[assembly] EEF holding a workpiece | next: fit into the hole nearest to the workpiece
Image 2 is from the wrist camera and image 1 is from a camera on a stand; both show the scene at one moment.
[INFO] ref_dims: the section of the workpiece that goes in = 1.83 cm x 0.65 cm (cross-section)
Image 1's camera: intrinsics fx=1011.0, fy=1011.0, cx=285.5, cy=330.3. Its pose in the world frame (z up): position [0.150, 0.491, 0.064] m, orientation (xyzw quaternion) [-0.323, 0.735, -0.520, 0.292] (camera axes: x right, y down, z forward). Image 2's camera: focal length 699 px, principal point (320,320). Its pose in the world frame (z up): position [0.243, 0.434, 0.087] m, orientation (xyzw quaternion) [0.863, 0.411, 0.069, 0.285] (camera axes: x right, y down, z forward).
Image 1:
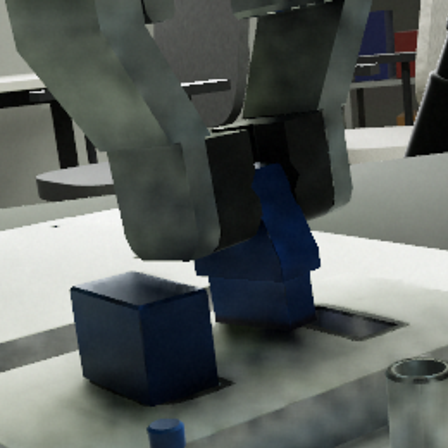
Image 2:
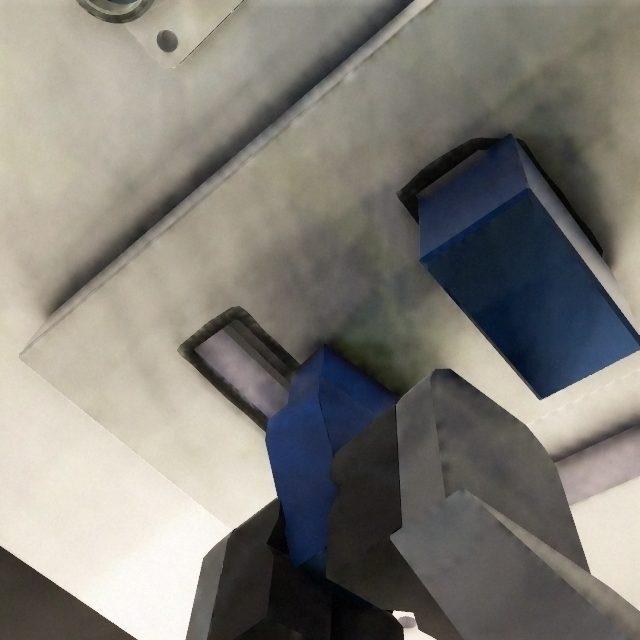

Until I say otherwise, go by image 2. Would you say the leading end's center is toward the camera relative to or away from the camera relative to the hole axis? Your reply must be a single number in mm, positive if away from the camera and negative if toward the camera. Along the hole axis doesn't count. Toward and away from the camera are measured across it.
-2

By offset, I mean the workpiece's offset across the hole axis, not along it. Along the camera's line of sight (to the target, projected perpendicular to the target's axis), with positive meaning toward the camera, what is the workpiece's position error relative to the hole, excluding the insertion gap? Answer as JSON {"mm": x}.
{"mm": 2}

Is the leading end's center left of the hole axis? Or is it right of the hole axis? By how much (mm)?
12 mm right

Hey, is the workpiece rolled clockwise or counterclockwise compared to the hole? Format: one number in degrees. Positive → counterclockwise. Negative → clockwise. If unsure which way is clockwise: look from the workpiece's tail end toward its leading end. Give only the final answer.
9

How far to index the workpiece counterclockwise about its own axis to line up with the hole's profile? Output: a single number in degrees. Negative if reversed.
-9
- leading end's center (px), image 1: (265,321)
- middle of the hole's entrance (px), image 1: (338,320)
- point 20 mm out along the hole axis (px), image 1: (329,204)
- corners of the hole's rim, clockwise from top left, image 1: (280,317), (318,305), (399,324), (360,337)
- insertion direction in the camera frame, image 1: [0.09, 0.95, 0.29]
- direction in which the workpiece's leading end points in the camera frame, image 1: [0.15, 0.95, 0.27]
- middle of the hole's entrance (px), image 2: (268,386)
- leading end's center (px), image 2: (362,396)
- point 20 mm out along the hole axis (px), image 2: (235,501)
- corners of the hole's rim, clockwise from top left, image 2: (189,351), (237,317), (343,420), (295,447)
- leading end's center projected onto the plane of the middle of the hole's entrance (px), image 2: (362,391)
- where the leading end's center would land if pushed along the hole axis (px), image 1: (265,326)

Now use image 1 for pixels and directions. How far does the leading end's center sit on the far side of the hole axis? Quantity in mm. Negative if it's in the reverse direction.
0
